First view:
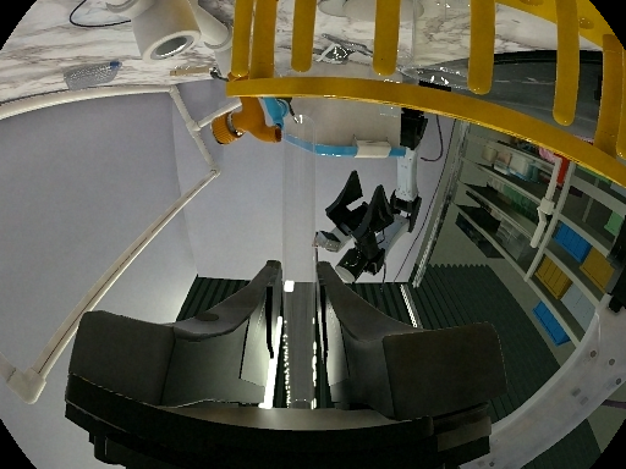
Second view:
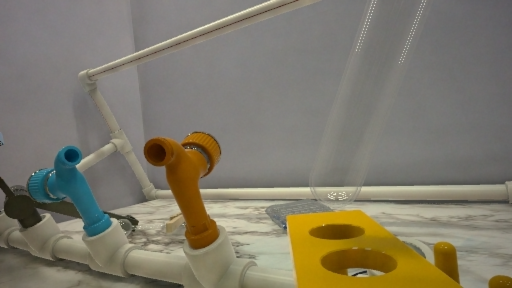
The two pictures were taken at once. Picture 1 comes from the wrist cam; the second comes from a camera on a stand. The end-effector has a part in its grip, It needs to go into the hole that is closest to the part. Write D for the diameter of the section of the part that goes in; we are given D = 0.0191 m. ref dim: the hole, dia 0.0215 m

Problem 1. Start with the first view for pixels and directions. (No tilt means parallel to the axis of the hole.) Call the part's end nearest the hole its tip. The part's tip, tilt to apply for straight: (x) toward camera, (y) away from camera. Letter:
x

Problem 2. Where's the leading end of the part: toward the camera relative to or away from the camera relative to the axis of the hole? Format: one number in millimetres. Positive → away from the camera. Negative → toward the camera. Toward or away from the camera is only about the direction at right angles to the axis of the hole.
0

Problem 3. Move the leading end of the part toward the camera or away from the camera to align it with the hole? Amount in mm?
0 mm

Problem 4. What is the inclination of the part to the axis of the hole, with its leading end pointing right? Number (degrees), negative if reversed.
-1.3

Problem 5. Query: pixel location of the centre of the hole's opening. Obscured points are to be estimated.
(290, 95)

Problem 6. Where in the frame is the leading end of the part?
(299, 115)

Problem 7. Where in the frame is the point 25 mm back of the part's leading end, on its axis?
(299, 154)

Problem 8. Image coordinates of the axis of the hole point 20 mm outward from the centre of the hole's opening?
(288, 127)

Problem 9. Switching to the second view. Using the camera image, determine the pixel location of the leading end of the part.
(326, 204)

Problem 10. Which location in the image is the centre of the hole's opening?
(336, 231)

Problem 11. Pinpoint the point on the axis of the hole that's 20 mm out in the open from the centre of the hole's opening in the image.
(331, 182)

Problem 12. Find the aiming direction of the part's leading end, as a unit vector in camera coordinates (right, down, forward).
[-0.26, 0.93, 0.26]

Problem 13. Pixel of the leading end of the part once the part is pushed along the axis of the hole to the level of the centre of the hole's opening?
(329, 235)

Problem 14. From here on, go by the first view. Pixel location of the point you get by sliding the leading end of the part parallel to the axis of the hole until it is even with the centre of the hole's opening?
(300, 96)

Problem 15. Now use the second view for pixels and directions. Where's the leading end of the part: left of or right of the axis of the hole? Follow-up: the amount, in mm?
3 mm left
